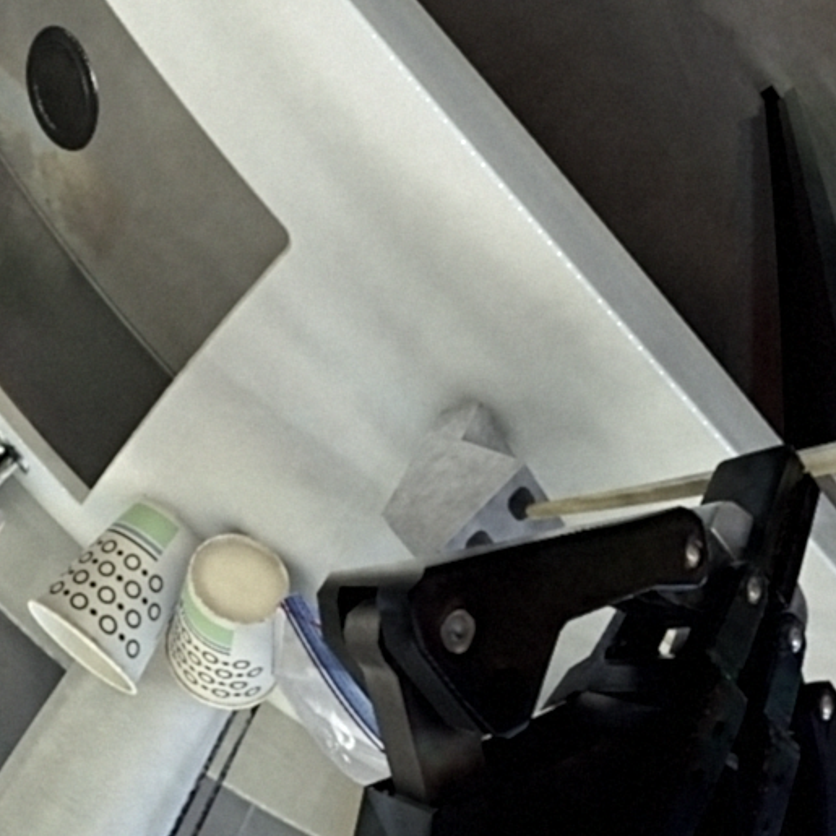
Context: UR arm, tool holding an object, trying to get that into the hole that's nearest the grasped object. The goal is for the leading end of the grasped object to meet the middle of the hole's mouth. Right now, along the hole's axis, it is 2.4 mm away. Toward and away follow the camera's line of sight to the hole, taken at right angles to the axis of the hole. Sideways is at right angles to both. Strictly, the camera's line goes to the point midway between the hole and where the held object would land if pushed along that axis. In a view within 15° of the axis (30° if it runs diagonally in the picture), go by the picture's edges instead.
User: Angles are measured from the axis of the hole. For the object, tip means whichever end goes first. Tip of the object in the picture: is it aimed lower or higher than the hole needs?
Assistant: lower
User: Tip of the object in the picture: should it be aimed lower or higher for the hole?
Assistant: higher
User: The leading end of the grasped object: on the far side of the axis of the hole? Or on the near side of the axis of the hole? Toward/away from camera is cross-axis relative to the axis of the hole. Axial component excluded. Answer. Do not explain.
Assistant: Far side
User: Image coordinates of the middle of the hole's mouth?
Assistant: [521, 503]
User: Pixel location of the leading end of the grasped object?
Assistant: [532, 511]
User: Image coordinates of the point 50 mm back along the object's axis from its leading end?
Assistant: [644, 495]
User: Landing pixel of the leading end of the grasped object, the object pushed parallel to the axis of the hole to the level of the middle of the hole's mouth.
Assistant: [527, 510]
